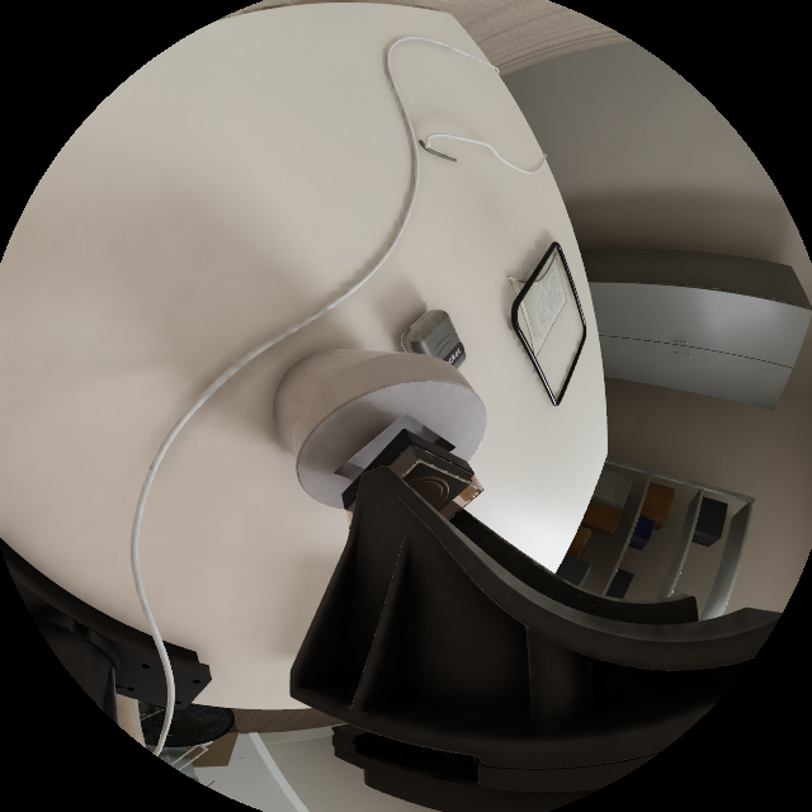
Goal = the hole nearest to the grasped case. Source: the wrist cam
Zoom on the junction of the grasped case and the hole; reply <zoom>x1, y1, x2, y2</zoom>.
<zoom>280, 350, 510, 580</zoom>
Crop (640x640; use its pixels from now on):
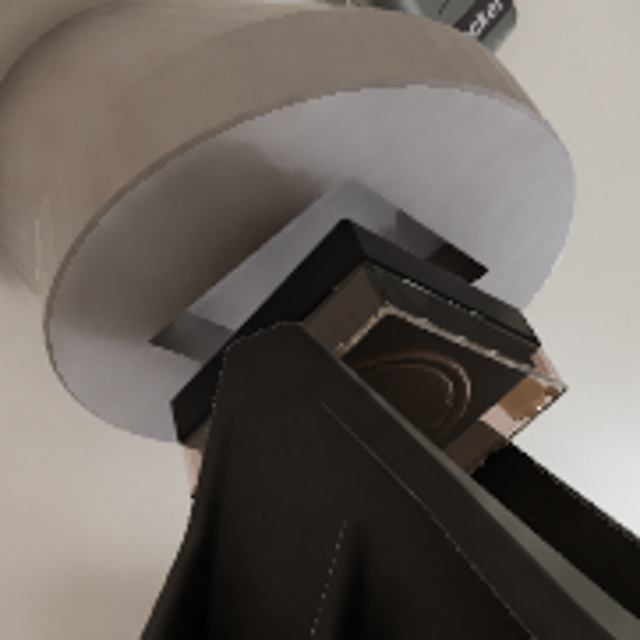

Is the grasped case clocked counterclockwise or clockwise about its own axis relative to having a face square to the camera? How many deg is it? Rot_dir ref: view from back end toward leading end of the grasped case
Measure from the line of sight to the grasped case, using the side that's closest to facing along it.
33° counterclockwise

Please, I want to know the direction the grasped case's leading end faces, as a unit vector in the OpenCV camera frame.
[-0.30, -0.55, 0.78]

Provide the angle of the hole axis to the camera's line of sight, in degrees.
57

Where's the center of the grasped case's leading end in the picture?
(351, 356)

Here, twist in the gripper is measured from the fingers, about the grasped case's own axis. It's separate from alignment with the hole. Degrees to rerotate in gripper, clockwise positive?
+6°

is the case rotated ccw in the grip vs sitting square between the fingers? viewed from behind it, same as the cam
yes

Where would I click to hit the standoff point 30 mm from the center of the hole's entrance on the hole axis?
(395, 463)

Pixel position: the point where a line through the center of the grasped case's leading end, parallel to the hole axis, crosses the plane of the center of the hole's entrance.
(328, 300)

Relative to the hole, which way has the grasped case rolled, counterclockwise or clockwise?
counterclockwise

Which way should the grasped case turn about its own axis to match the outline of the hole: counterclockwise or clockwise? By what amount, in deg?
6° clockwise

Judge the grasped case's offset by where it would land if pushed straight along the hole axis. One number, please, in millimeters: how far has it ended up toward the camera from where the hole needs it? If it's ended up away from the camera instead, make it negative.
+1.8 mm

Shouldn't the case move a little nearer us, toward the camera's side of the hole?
No

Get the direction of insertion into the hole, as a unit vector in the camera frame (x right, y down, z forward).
[-0.33, -0.66, 0.67]

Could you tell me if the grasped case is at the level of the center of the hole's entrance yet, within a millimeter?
no

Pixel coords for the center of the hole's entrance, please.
(329, 306)

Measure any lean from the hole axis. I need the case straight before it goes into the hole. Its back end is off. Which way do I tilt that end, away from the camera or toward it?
Away from the camera.
